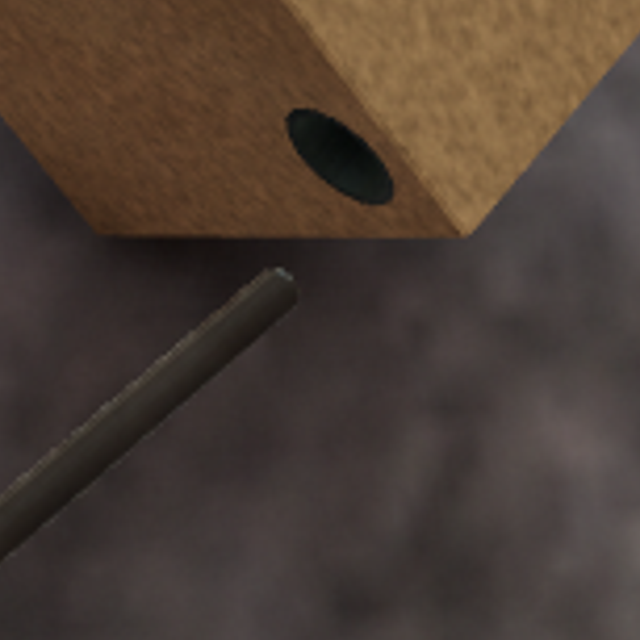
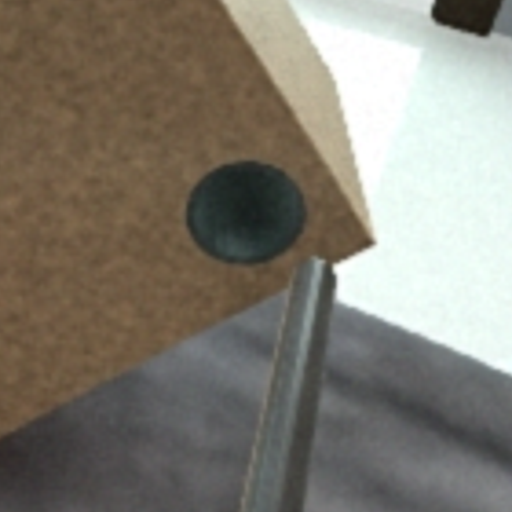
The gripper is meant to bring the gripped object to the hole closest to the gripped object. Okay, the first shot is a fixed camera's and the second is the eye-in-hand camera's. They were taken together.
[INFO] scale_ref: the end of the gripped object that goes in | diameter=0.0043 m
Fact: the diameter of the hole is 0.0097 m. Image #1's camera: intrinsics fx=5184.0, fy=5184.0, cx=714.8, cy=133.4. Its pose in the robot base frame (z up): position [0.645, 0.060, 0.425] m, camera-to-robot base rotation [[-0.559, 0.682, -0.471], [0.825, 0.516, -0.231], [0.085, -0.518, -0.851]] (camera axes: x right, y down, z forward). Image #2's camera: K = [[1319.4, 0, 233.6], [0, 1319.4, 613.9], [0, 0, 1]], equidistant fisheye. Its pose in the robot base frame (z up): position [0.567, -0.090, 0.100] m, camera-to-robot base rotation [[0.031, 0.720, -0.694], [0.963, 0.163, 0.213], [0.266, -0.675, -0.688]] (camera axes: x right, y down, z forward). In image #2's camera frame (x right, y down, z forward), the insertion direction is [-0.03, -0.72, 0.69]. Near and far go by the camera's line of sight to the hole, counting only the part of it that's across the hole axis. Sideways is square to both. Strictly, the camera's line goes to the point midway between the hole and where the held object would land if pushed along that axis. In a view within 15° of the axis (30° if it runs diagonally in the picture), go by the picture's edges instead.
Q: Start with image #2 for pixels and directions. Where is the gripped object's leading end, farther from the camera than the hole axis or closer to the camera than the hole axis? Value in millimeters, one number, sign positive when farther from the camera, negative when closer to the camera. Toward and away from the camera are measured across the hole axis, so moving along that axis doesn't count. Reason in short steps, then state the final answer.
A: Image #2: leading end at [315, 273], hole at [245, 214]
Image #1: leading end at [288, 281], hole at [339, 157]
Let g be the gap along the axis, d the offset away from image #2's camera, and s the offset to the right in image #2
s ≈ 5.6 mm
In image #2 it looks 5.6 mm out along the axis: 0.48 g + 0.88 d - 0.04 s = 5.6
In image #1 it looks 10.7 mm out along the axis: 0.9 g + 0.32 d - 0.28 s = 10.7
Solving: g = 14.0 mm, d = -1.0 mm
Answer: -1.0
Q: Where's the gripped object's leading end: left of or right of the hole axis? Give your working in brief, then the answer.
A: Leading end at [315, 273], hole at [245, 214]
Gap along the axis ≈ 13.9 mm
Pushed straight in, it lands at [303, 198]
Its miss has a component of 59.1 px right
Scale that way ≈ 10.46 px/mm
Offset = 59.1 / 10.46 = 5.7 mm
Answer: Right
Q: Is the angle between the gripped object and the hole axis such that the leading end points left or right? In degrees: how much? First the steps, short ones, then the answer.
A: Leading end at [315, 273]
30 mm back along its center line: [275, 496]
If it were straight, that would be at [349, 499]
The difference has a component of 73.7 px left
At about 14.44 px/mm, that's 73.7 / 14.44 = 5.1 mm
Its back end leans asin(5.1 / 30) = 10° that way, so its leading end points right
Answer: Right, 10 degrees
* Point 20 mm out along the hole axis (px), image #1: [198, 319]
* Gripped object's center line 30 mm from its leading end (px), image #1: [23, 509]
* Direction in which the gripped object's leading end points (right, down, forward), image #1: [0.69, -0.61, 0.39]
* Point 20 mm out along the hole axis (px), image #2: [255, 328]
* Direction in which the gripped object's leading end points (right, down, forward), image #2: [0.14, -0.71, 0.69]
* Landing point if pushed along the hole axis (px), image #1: [386, 168]
